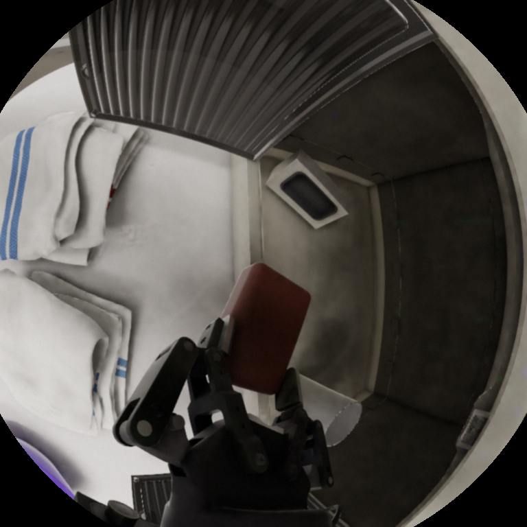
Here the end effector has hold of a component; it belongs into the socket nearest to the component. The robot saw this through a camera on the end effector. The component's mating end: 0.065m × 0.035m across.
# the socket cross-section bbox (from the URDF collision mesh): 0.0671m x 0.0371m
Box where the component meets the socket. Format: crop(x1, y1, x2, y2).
crop(140, 120, 440, 420)
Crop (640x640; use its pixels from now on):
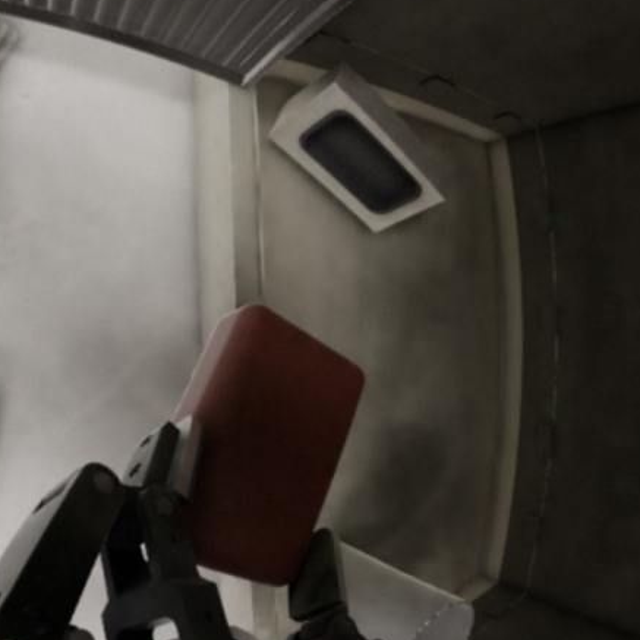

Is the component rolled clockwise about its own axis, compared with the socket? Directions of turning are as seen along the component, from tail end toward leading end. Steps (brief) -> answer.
Across its leading end, its midline runs from (242, 305) to (345, 370)
Matched to the socket, that would run from (245, 304) to (342, 370)
So it's rolled about 4° anticlockwise
So: no

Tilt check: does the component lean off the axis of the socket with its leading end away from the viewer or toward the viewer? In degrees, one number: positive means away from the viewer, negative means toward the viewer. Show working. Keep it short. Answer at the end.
If it were straight, the component would be seen about 63° from end-on
It's seen about 68° from end-on
Its tail end leans 68 - 63 = 5° away from the viewer, so its leading end points toward the viewer
So: -5

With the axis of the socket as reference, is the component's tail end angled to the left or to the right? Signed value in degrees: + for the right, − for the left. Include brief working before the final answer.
Leading end at (297, 339)
50 mm back along its center line: (254, 448)
If it were straight, that would be at (259, 448)
The difference has a component of 5.3 px to the left
At about 2.56 px/mm, that's 5.3 / 2.56 = 2.1 mm
Its tail end leans asin(2.1 / 50) = 2° that way, so its leading end points to the right
So: -2

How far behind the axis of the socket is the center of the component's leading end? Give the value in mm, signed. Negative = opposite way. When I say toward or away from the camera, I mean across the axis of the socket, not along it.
5.9

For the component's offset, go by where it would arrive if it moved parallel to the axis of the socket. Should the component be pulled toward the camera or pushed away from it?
pulled

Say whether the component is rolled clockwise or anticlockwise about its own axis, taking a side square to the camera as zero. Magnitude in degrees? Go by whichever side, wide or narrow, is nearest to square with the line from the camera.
28° clockwise

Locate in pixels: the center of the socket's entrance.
(361, 166)

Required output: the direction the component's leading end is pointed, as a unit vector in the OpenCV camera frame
[0.36, -0.84, 0.41]

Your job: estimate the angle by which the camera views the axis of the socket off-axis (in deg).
39

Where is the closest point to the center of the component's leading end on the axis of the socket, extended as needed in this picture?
(309, 337)

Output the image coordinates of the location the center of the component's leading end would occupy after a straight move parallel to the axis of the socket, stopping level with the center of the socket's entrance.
(351, 171)
